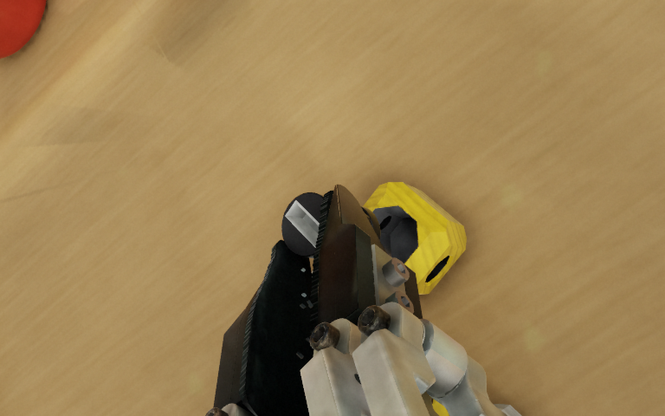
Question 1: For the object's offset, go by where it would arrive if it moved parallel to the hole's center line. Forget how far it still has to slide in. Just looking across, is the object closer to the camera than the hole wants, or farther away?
farther away
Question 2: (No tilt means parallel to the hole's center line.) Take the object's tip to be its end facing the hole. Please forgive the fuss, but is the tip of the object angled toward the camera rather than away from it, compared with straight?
Yes
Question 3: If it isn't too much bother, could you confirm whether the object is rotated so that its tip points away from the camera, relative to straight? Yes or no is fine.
No
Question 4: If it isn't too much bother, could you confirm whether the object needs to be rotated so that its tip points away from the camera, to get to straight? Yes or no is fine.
Yes
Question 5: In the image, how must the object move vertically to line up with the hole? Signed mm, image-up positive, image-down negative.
+2 mm
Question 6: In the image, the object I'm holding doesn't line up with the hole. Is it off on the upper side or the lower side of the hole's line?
lower
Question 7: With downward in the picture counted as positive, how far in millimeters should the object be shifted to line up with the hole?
-2 mm
